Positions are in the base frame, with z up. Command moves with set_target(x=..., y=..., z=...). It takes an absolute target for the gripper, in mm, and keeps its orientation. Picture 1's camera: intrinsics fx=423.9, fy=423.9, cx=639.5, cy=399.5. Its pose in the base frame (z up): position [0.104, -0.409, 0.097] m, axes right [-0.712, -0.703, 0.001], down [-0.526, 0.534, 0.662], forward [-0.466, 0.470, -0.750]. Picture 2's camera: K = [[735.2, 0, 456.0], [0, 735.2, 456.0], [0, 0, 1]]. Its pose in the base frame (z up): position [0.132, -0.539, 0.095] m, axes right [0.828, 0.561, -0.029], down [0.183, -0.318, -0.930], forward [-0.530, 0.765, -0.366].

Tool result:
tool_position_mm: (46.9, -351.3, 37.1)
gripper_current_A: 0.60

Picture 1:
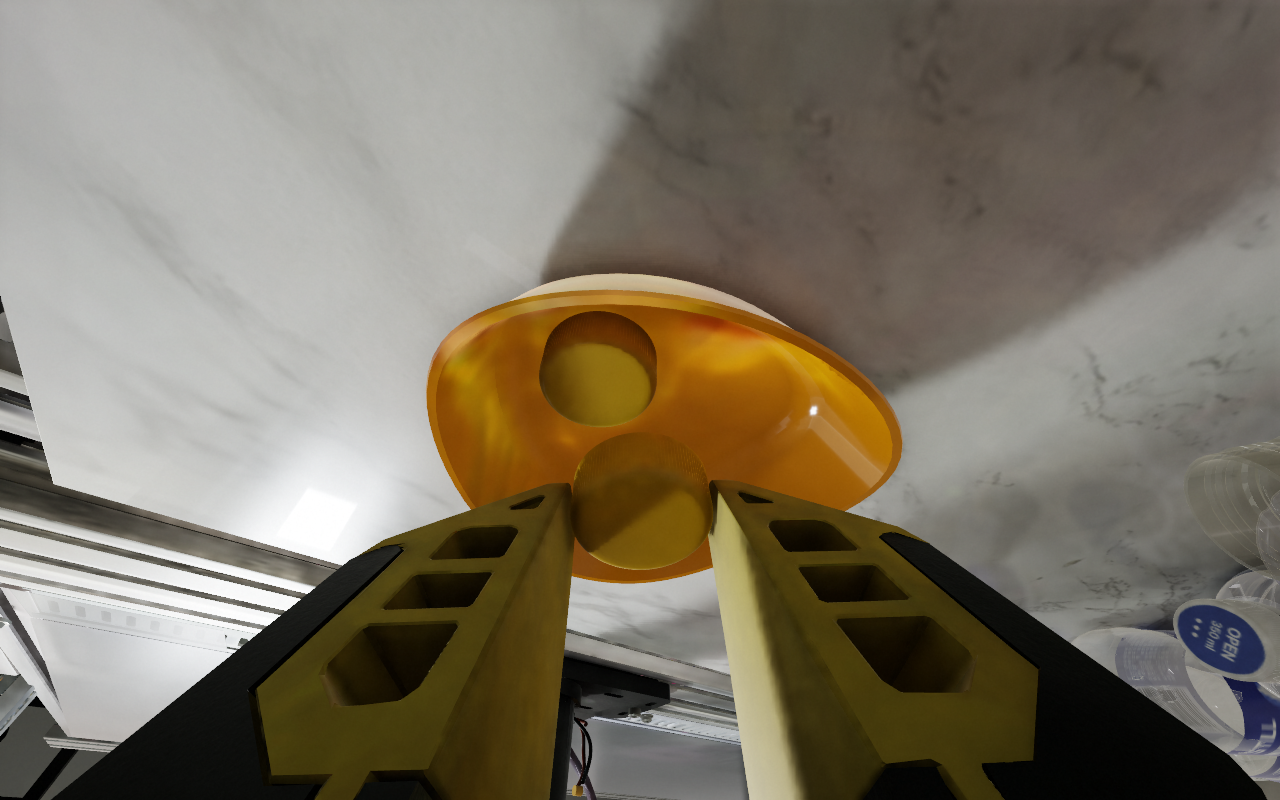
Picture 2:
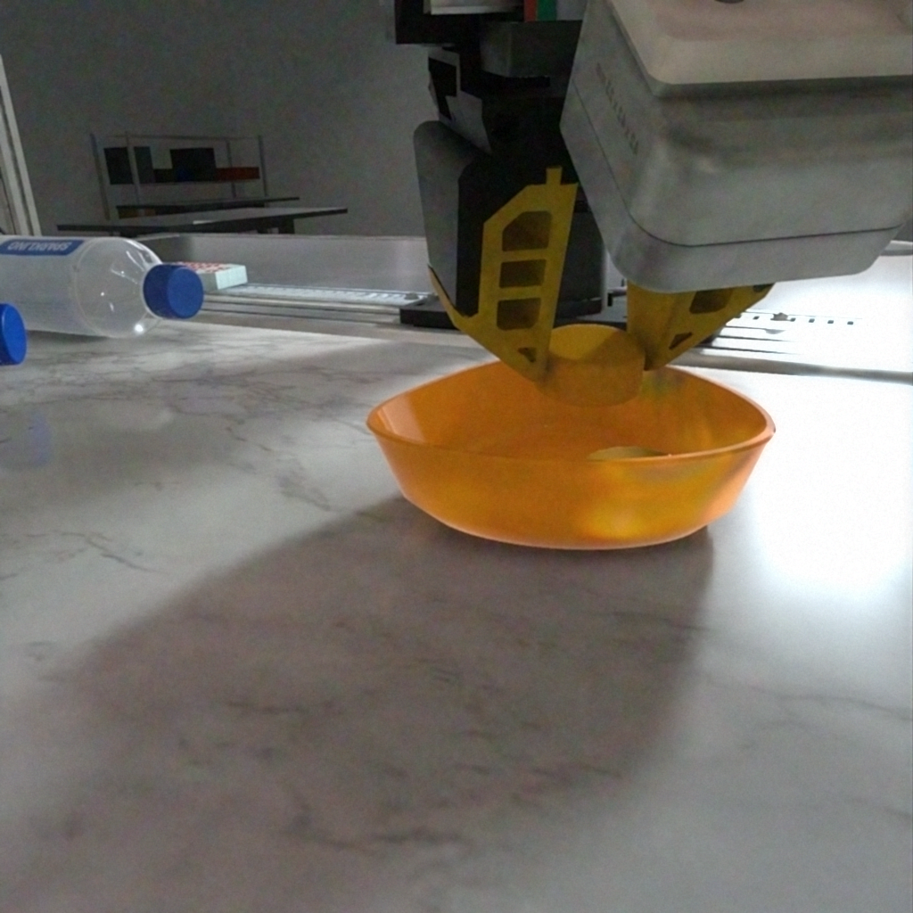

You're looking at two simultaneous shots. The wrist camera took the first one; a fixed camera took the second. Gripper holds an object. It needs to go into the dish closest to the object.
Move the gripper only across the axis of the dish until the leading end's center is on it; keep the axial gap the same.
set_target(x=39.5, y=-350.1, z=37.1)
